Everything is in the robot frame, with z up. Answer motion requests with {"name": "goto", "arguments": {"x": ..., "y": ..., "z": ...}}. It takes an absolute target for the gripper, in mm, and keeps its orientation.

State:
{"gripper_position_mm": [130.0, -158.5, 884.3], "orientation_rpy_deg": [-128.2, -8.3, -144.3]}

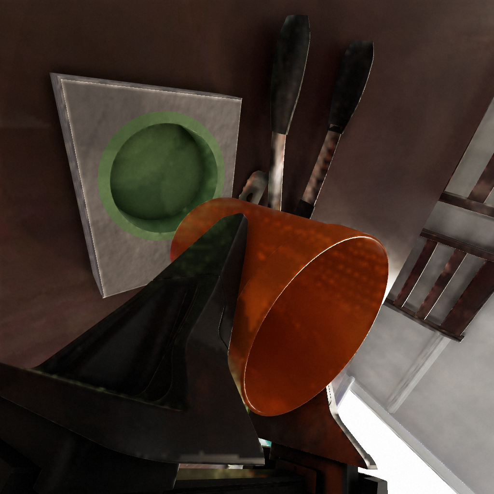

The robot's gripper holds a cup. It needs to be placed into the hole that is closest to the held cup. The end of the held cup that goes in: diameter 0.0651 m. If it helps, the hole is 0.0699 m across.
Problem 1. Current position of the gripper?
[130.0, -158.5, 884.3]
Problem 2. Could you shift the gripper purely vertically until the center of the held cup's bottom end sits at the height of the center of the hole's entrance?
{"name": "goto", "arguments": {"x": 130.0, "y": -158.5, "z": 841.8}}
